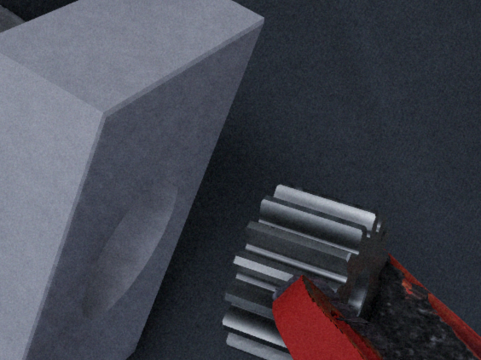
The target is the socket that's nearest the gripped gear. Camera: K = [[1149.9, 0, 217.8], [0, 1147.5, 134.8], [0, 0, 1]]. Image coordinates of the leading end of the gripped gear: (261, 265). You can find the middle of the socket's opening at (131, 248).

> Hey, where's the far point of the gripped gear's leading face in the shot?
(284, 278)

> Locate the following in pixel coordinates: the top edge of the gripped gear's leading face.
(291, 185)

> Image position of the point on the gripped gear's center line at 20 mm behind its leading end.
(337, 292)

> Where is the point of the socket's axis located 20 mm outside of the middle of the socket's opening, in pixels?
(192, 285)

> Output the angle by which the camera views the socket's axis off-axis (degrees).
74 degrees

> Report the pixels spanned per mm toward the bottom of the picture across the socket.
3.7

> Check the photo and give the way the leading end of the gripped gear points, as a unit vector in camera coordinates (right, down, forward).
[-0.89, -0.27, 0.38]

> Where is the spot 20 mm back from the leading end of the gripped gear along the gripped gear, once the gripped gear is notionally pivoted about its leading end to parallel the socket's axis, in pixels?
(332, 308)

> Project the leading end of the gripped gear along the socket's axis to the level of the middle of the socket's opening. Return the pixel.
(132, 188)

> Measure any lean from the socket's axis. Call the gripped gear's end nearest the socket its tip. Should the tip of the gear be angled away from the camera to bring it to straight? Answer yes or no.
no

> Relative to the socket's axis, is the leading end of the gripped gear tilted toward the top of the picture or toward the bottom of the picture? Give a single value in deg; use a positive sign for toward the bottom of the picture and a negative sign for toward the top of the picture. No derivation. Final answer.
11

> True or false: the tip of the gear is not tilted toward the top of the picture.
True

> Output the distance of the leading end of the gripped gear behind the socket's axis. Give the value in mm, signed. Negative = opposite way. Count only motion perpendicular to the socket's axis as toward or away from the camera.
-28.7
